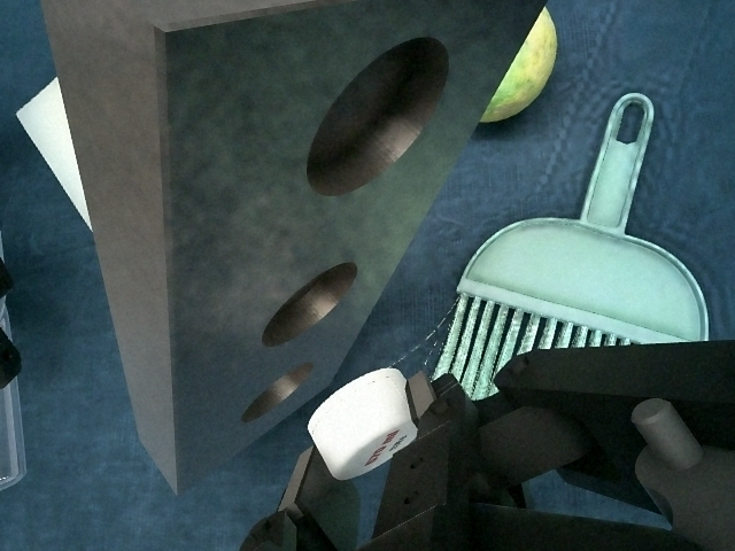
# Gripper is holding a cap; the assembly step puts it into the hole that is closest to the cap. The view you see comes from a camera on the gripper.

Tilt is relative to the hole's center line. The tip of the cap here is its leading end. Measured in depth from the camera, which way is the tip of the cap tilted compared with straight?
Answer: Away from the camera
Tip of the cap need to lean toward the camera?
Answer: Yes
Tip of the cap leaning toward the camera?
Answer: No
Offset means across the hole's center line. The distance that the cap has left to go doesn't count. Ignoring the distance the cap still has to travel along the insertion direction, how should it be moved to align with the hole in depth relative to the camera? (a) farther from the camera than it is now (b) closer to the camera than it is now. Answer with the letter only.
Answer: b
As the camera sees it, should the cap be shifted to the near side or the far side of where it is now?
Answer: the near side
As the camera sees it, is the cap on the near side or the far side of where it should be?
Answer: the far side
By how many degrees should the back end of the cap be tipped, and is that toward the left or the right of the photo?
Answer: 7.6°, toward the right.
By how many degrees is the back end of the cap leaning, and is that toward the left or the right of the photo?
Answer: 7.6°, toward the left.
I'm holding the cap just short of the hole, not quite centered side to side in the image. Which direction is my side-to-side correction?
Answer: Rightward.
